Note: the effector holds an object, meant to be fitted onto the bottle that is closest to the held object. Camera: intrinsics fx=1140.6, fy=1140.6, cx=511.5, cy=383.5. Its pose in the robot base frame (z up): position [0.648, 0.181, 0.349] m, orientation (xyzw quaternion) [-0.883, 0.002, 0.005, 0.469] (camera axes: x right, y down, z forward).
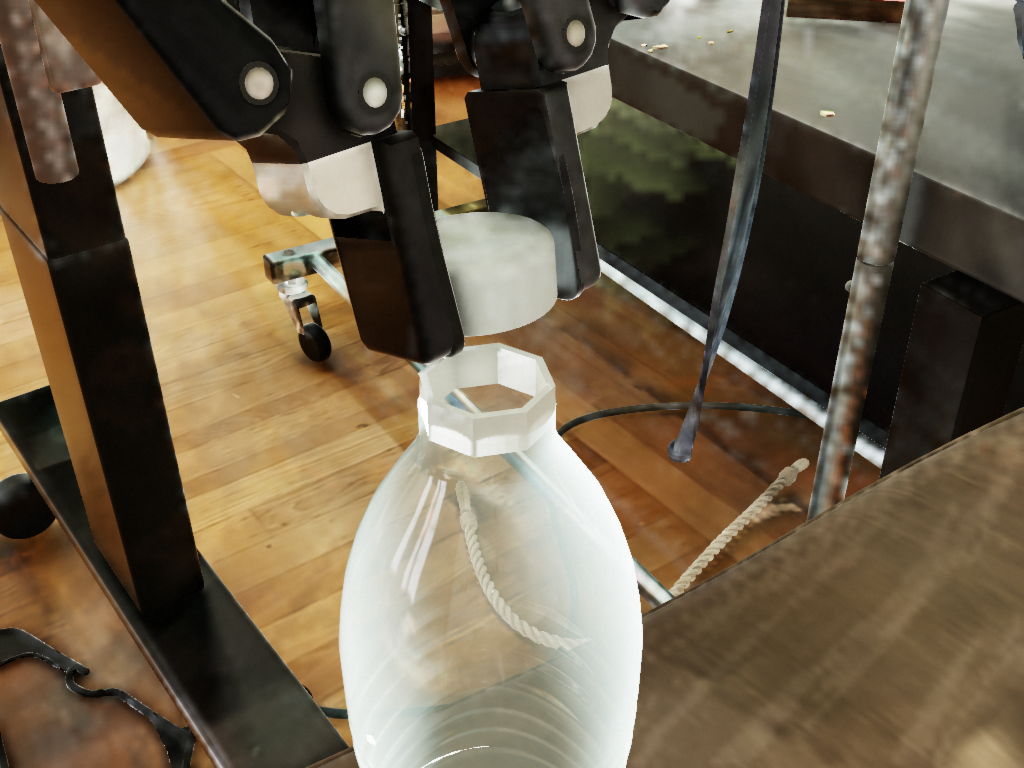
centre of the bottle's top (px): [486, 378]
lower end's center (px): [475, 301]
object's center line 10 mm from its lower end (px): [470, 249]
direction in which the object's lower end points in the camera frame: [0.07, 0.88, 0.48]
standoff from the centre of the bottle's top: 10.6 mm
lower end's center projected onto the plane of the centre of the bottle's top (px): [477, 350]
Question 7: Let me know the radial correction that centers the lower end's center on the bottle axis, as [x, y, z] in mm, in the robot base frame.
[1.9, -9.3, 0.0]
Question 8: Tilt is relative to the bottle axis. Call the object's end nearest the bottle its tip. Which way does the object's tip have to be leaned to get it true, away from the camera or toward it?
Away
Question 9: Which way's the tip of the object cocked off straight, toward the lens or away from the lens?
Toward
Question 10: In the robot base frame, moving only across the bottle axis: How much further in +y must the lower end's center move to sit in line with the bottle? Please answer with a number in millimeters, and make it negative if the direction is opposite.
-9.3
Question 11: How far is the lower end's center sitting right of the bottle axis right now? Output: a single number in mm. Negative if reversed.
-1.5
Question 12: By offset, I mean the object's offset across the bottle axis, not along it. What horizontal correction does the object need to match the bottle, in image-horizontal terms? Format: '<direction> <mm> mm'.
right 1.5 mm
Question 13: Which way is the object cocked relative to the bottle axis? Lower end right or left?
right
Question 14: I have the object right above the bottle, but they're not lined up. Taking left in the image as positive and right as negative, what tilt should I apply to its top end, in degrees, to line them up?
-3°
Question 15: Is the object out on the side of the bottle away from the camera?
Yes
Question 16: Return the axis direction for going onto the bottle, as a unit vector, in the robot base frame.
[0.00, 0.00, -1.00]
